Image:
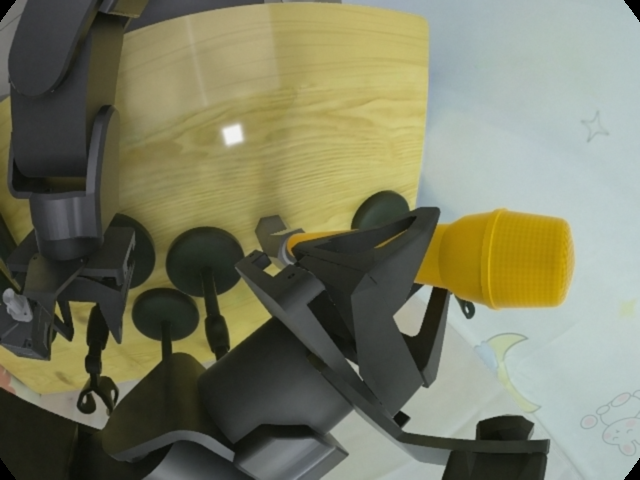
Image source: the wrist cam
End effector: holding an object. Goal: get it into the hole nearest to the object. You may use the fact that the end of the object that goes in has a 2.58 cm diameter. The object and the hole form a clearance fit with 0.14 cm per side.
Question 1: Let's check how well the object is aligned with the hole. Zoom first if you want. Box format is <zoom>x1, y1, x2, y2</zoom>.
<zoom>260, 190, 360, 290</zoom>
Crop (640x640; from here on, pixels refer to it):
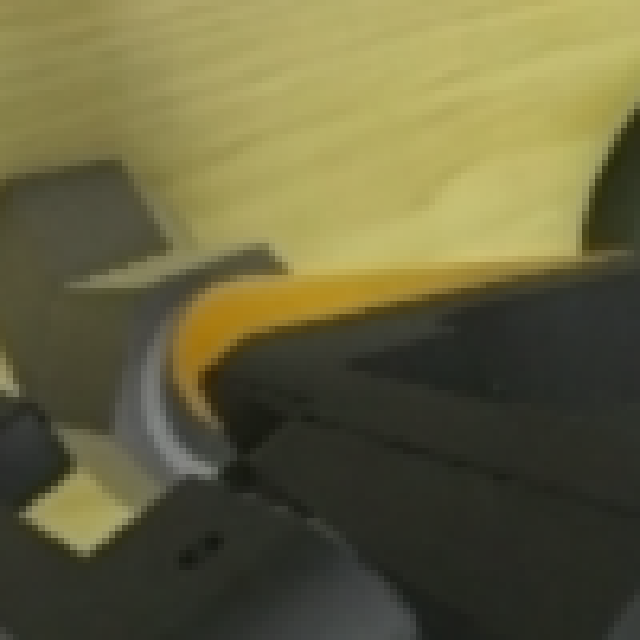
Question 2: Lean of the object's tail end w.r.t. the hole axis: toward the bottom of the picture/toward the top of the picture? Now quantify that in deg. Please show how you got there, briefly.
Leading end at (236, 355)
10 mm back along its center line: (265, 357)
If it were straight, that would be at (265, 357)
The difference has a component of 0.3 px toward the bottom of the picture
At about 6.42 px/mm, that's 0.3 / 6.42 = 0.0 mm
Its tail end leans asin(0.0 / 10) = 0° that way
Final answer: 0°
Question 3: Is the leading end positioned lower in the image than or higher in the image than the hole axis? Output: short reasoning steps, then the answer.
Leading end at (236, 355), hole at (238, 386)
Gap along the axis ≈ 11.0 mm
Pushed straight in, it lands at (206, 353)
Its miss has a component of 30.9 px toward the top of the picture
Scale that way ≈ 5.97 px/mm
Offset = 30.9 / 5.97 = 5.2 mm
Final answer: Higher
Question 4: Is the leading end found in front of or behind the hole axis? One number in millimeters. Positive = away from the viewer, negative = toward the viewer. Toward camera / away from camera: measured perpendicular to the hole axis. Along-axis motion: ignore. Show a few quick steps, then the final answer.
Leading end at (236, 355), hole at (238, 386)
Gap along the axis ≈ 11.0 mm
Pushed straight in, it lands at (206, 353)
Its miss has a component of 34.7 px toward the viewer
Scale that way ≈ 5.34 px/mm
Offset = 34.7 / 5.34 = 6.5 mm
Final answer: -6.5
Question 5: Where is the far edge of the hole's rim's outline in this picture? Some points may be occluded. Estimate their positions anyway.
(312, 392)
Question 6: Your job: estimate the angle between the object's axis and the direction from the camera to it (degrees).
27°
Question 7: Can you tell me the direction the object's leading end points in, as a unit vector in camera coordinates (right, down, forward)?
[-0.53, -0.02, 0.85]
